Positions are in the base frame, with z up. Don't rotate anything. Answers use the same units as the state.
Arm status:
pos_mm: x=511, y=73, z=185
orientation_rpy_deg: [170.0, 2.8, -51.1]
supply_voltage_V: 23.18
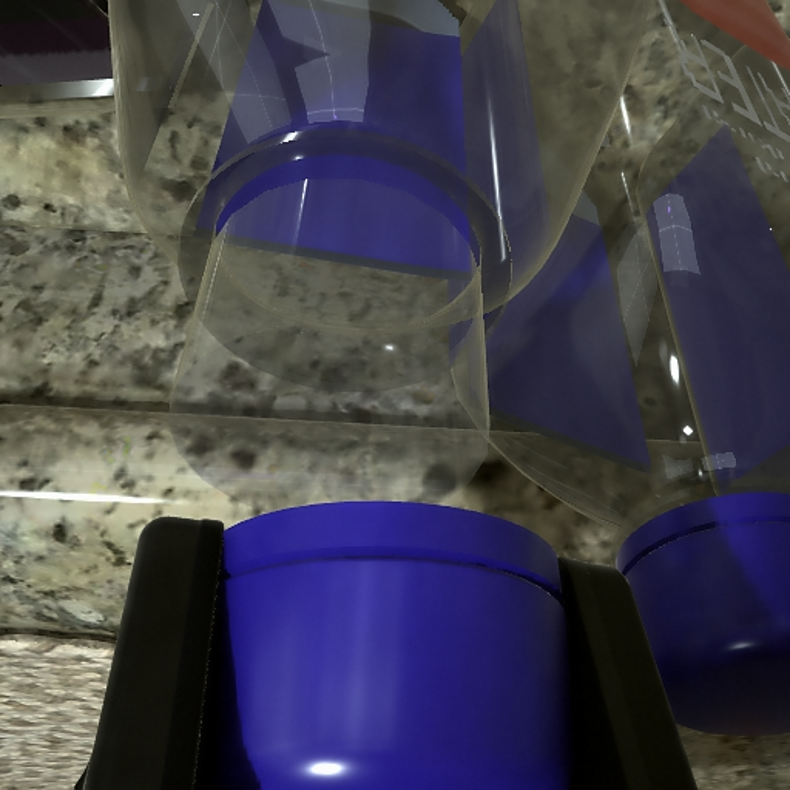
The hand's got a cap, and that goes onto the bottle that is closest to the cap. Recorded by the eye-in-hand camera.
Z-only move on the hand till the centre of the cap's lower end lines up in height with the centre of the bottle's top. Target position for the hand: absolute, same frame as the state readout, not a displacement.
x=511, y=73, z=180
